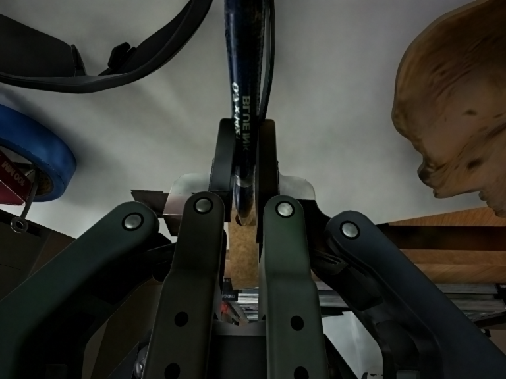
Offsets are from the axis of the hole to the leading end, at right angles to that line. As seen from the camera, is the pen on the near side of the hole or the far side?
near
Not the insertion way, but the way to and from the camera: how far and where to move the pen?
7.2 mm farther from the camera
